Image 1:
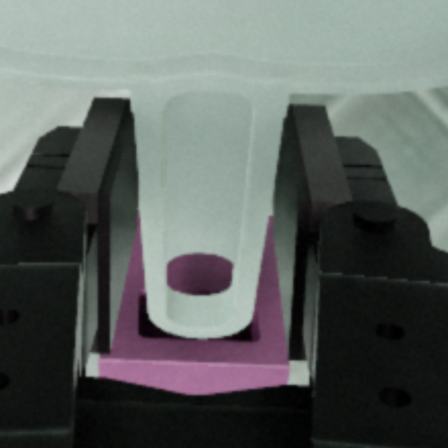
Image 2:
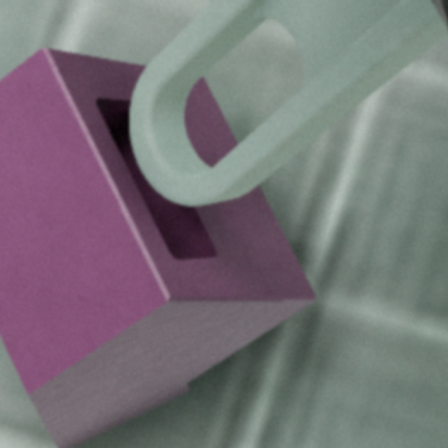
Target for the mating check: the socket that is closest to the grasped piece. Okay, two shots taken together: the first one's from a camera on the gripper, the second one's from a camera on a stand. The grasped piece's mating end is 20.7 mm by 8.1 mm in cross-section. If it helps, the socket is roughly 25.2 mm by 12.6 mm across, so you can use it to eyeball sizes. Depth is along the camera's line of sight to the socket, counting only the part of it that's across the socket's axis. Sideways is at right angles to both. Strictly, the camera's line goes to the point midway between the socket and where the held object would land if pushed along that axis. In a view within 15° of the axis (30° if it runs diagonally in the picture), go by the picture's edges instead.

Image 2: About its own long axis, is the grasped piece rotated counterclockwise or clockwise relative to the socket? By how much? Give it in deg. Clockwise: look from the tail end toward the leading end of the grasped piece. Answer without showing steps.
clockwise, 1°
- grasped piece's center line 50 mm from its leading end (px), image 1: (204, 184)

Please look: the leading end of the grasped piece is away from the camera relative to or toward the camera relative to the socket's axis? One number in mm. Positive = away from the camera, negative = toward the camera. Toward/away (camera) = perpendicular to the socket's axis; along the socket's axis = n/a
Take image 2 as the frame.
-3.4

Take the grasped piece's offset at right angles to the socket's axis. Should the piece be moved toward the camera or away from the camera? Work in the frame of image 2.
away from the camera

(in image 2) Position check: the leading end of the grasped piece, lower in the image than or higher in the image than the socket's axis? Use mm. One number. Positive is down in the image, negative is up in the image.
-1.5

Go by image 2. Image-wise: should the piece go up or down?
Down
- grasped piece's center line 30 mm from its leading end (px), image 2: (305, 31)
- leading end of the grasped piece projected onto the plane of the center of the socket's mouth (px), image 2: (141, 175)
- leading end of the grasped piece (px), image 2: (155, 165)

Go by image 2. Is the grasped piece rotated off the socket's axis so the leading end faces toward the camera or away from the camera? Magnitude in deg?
away, 11°

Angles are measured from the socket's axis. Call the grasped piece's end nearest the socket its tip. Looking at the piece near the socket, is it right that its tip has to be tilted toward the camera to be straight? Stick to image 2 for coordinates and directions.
Yes
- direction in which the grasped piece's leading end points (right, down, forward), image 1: [-0.03, 0.65, 0.76]
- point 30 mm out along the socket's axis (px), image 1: (205, 212)
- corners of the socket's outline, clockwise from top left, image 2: (91, 94), (141, 102), (221, 260), (173, 259)
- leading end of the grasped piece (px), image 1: (197, 321)

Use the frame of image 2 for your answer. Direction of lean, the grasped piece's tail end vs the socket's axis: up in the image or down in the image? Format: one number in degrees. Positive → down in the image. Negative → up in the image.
-5
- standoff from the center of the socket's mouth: 2.4 mm
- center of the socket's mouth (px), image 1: (198, 314)
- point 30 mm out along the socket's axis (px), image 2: (333, 52)
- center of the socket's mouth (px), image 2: (156, 178)
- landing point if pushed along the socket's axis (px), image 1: (196, 329)
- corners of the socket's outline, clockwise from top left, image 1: (139, 288), (257, 292), (259, 342), (135, 337)

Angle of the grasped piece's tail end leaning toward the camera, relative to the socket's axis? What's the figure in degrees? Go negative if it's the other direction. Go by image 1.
+12

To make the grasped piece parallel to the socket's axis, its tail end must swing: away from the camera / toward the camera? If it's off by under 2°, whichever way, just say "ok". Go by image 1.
away
